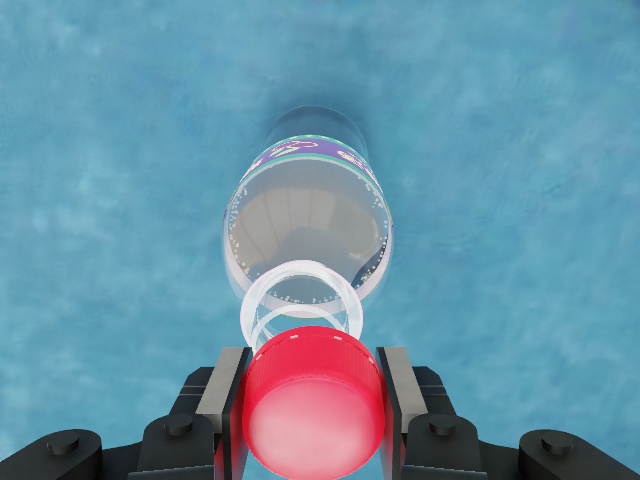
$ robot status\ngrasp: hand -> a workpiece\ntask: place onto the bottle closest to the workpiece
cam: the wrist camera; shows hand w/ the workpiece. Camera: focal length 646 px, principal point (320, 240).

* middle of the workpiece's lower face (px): (313, 382)
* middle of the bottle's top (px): (299, 350)
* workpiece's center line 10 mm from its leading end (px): (313, 410)
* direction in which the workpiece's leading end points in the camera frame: [-0.01, -0.40, 0.92]
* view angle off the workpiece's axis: 36°
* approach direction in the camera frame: [0.01, -0.33, 0.94]
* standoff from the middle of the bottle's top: 11.2 mm
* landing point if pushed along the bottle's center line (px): (314, 358)
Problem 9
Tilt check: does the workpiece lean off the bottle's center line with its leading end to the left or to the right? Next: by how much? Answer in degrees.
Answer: left, 1°
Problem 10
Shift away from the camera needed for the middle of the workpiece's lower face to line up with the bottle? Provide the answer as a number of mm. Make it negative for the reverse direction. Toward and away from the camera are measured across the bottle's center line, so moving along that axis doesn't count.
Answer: -1.9
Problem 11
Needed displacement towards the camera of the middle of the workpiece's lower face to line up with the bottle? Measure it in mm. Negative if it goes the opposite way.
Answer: 1.9
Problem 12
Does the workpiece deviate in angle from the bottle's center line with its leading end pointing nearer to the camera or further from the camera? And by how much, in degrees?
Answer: nearer, 4°
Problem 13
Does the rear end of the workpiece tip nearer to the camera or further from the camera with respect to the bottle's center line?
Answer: further
